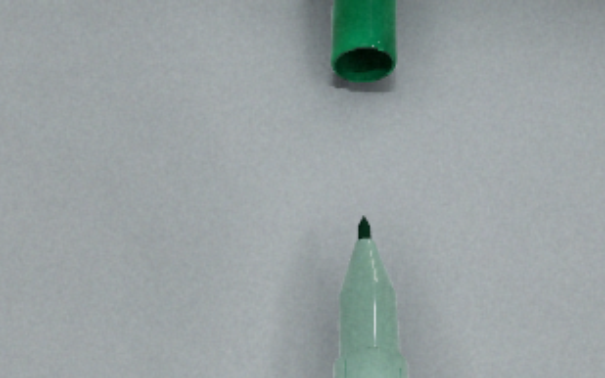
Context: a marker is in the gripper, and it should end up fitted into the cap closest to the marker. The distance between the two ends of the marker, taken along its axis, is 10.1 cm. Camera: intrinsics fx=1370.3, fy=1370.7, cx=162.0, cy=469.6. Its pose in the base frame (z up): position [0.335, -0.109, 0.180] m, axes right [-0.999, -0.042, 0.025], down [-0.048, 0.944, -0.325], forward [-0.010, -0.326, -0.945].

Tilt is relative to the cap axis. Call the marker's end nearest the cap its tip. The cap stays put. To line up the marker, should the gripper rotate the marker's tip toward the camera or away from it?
Rotate the tip 7° toward the camera.
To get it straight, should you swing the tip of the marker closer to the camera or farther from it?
closer
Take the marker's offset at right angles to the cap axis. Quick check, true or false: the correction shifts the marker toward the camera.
False
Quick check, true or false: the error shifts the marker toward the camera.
True
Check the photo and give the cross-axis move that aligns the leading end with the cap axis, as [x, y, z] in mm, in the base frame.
[-1.2, -0.3, -7.0]
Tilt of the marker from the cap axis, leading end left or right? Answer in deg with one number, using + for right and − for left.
-2
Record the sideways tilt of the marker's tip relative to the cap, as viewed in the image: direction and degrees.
Left, 2°
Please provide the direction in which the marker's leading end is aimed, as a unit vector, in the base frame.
[0.02, -1.00, -0.09]
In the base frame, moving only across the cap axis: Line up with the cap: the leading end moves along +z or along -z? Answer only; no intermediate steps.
-z
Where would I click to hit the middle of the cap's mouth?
(363, 65)
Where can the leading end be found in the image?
(363, 214)
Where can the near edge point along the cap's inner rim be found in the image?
(363, 48)
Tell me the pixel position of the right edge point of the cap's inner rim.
(392, 63)
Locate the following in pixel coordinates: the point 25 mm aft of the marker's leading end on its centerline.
(370, 365)
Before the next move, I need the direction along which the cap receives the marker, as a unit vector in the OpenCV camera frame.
[0.04, -0.96, 0.29]
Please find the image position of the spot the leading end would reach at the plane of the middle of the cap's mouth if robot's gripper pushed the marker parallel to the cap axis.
(363, 38)
